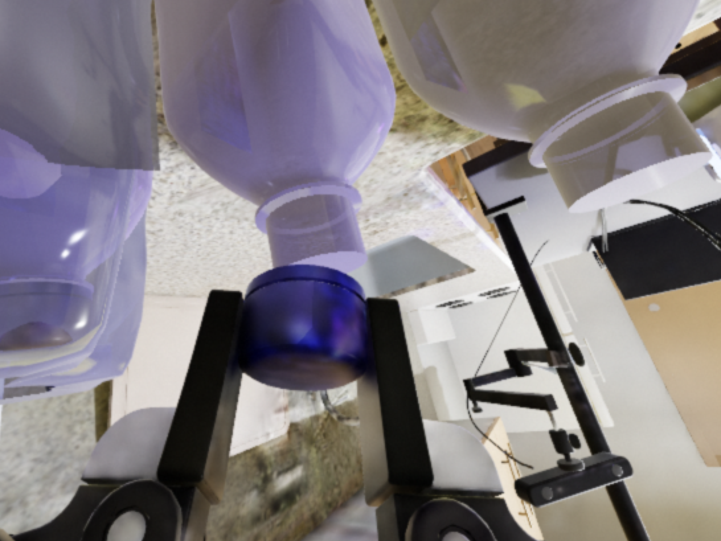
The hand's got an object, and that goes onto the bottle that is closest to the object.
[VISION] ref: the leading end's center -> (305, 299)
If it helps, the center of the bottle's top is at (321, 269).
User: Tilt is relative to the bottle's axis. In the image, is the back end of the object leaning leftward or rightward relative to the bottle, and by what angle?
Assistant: Leftward, 11°
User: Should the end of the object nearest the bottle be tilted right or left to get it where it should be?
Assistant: left
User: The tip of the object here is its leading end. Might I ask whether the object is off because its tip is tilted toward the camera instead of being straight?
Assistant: No
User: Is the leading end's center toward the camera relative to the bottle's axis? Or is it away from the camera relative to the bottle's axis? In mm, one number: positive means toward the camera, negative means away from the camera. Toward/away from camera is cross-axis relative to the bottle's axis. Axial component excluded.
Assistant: 4
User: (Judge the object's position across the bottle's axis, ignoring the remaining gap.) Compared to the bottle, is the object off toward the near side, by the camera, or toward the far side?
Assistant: Toward the near side, 4 mm.
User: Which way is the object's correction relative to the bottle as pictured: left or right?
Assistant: Right
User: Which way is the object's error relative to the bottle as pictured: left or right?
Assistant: Left
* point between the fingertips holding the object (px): (304, 315)
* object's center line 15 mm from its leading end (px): (303, 356)
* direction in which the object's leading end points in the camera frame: [0.03, -0.78, 0.62]
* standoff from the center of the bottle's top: 8 mm
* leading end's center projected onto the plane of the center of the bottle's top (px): (299, 270)
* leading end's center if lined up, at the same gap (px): (327, 297)
